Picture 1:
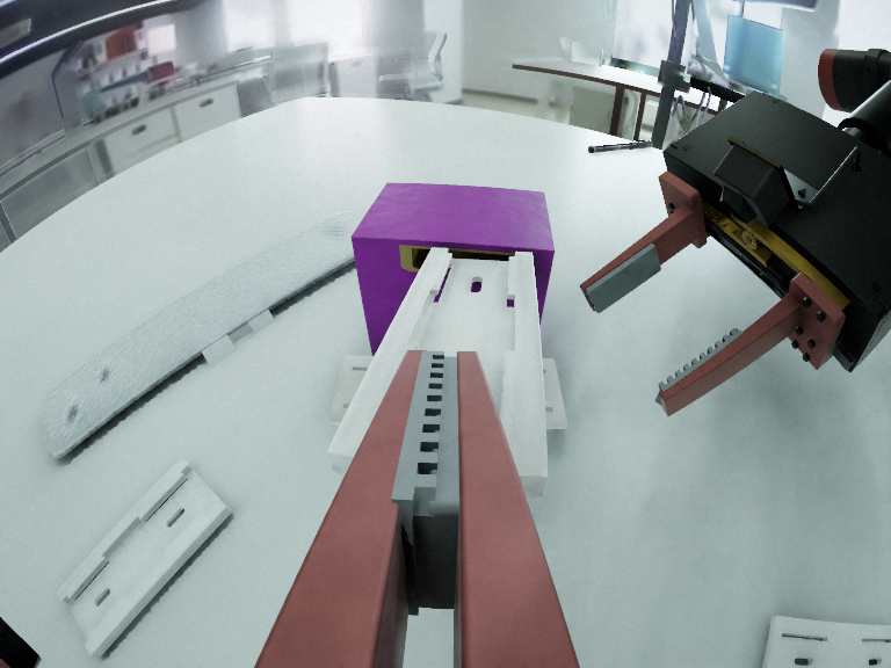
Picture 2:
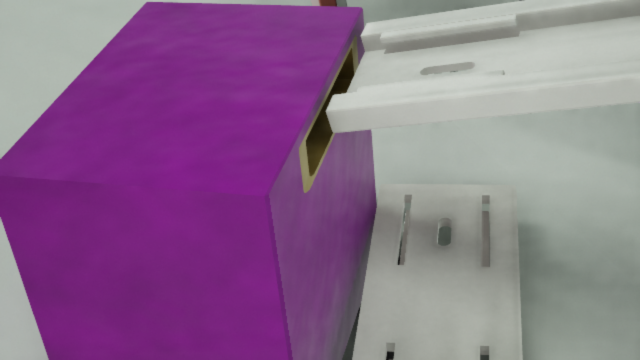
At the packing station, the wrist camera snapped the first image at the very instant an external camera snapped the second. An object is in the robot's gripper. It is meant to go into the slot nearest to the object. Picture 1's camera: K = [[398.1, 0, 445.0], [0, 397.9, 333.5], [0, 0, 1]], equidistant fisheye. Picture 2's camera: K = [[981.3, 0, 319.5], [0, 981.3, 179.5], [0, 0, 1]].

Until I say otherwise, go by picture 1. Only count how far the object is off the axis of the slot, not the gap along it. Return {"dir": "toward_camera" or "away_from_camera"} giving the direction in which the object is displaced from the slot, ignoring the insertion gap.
{"dir": "toward_camera"}

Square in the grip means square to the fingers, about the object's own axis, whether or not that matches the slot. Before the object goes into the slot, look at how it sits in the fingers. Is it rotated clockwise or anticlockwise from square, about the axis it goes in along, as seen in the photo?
It's rotated anticlockwise from square.

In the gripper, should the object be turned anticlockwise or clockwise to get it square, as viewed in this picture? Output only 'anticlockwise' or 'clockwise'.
clockwise

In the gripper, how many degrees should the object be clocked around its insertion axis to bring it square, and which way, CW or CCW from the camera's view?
1.7° CW

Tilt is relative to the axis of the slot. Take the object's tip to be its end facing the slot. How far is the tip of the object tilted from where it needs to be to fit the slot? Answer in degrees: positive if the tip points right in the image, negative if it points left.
+2.3°

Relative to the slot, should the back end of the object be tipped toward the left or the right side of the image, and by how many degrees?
Toward the right side, 2.3 degrees

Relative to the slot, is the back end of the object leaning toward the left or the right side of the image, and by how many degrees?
Toward the left side, 2.3 degrees

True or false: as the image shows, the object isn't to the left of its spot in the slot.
True

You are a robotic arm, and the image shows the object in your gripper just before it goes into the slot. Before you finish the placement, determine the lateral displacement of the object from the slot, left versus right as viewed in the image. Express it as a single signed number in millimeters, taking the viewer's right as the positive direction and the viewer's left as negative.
+7 mm

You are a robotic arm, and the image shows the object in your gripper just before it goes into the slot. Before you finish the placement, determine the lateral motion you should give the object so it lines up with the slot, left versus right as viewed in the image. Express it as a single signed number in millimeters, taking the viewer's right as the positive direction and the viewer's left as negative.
-7 mm

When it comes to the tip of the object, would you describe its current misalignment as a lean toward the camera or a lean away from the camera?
Away

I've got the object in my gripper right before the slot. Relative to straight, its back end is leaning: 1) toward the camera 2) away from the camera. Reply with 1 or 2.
1

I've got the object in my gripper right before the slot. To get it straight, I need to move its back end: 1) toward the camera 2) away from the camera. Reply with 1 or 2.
2

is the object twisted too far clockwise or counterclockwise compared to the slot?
counterclockwise

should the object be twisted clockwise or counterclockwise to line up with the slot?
clockwise

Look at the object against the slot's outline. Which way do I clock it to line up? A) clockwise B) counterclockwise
A
